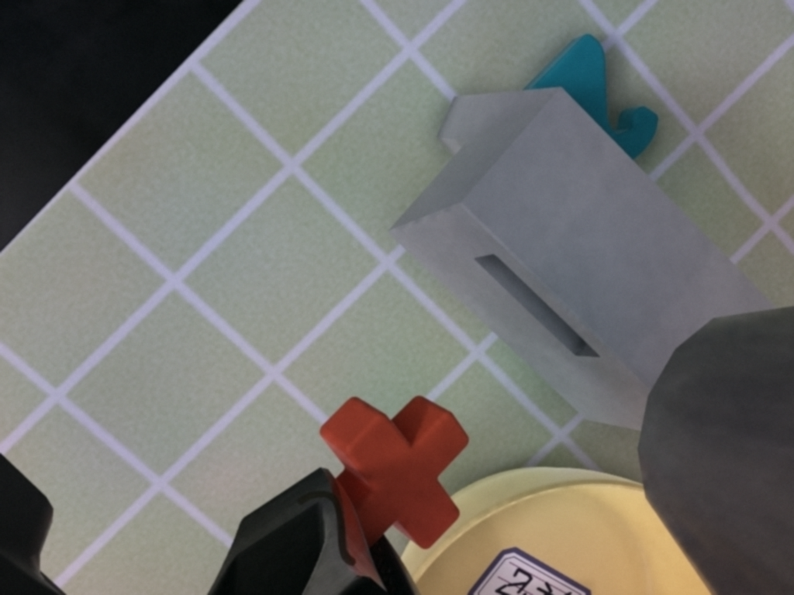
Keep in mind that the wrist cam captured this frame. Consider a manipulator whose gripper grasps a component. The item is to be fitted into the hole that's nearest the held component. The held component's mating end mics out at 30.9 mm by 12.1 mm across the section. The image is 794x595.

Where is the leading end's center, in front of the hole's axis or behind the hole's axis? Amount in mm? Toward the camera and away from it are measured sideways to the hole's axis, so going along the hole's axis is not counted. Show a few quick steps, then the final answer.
Leading end at [445, 415], hole at [536, 307]
Gap along the axis ≈ 29.7 mm
Pushed straight in, it lands at [535, 306]
Its miss has a component of 0.6 px away from the viewer
Scale that way ≈ 1.36 px/mm
Offset = 0.6 / 1.36 = 0.4 mm
So: behind, 0.4 mm
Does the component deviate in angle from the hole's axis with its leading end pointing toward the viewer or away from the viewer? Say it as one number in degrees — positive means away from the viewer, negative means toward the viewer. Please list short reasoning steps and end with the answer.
If it were straight, the component would be seen about 82° from end-on
It's seen about 78° from end-on
Its back end leans 82 - 78 = 4° toward the viewer, so its leading end points away from the viewer
So: 4
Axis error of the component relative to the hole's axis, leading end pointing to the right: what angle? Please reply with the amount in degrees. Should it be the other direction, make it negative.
4
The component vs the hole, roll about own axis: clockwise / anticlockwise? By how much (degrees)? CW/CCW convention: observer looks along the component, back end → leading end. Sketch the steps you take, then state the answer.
Across its leading end, its midline runs from [434, 399] to [457, 430]
Matched to the hole, that would run from [429, 398] to [461, 432]
So it's rolled about 22° clockwise
So: clockwise, 22 degrees
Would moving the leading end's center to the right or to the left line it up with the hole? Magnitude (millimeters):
right, 0.3 mm
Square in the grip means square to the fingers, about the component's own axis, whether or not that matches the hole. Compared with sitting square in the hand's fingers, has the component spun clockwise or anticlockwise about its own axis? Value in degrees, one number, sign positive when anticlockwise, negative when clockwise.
-8
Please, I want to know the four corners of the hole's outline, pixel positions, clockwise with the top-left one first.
[472, 258], [494, 253], [602, 357], [574, 355]
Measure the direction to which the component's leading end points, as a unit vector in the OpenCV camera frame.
[0.69, -0.67, 0.26]
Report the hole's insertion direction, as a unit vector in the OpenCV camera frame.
[0.64, -0.74, 0.20]
